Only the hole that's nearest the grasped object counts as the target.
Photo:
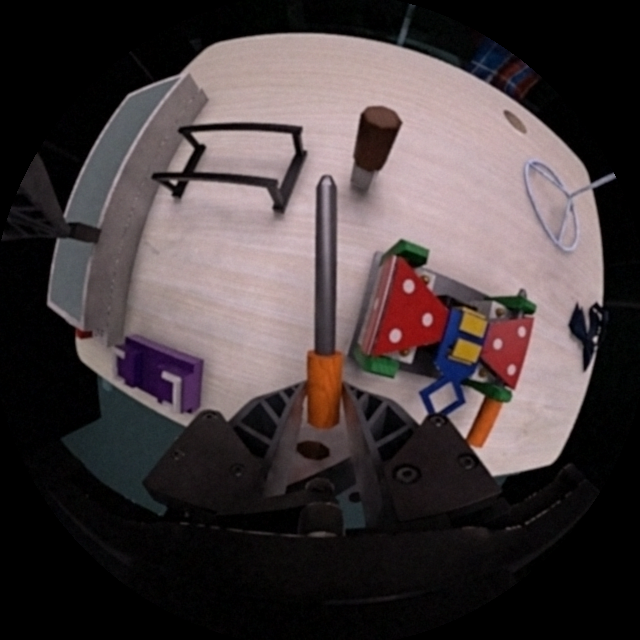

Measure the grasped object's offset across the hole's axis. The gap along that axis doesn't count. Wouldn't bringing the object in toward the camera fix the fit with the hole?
Yes
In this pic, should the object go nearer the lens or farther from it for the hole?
Nearer
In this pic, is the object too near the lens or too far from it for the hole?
Too far
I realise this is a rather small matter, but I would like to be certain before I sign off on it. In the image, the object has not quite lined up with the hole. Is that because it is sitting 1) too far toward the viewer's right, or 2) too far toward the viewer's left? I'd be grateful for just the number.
1
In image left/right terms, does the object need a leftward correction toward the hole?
Yes
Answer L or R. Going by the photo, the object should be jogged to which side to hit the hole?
L
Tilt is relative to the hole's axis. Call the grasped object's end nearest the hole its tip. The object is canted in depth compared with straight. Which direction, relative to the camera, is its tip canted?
Away from the camera
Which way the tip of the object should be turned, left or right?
It should be turned to the left.
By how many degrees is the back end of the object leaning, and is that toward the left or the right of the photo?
10°, toward the left.
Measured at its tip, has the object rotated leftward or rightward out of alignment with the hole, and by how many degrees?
Rightward, 10°
